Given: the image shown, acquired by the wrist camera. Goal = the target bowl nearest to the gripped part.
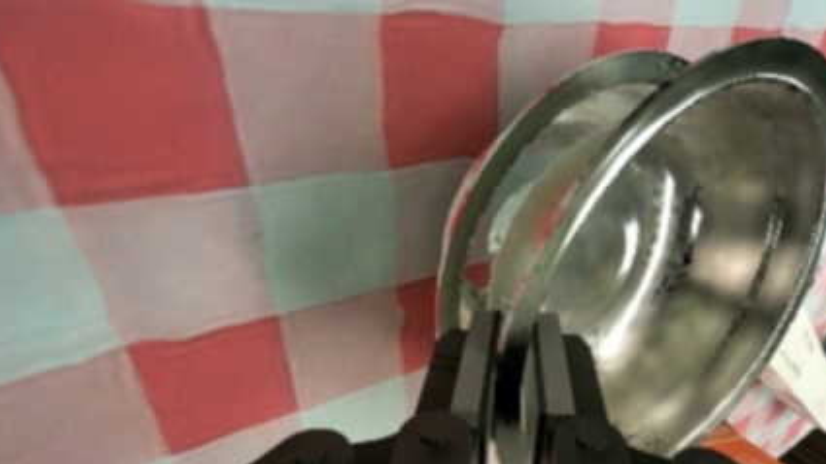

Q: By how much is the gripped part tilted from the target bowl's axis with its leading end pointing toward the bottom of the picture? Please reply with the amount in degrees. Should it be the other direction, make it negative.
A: 0.2
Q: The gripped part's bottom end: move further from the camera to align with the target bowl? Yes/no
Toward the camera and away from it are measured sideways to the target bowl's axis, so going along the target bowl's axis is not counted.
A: Yes
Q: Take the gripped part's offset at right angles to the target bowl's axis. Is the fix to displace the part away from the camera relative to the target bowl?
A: Yes
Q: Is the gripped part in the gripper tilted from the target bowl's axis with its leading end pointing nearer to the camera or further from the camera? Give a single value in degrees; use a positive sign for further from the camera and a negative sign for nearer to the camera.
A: 0.4
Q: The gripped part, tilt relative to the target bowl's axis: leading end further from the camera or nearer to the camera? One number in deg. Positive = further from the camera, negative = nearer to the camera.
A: 0.4
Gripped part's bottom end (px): [586, 260]
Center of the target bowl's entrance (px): [604, 271]
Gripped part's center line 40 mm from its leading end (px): [684, 314]
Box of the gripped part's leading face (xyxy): [496, 146, 662, 356]
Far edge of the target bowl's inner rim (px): [676, 311]
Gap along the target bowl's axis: 2 mm
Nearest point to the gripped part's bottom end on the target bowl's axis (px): [607, 273]
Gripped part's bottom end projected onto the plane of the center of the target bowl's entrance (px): [582, 258]
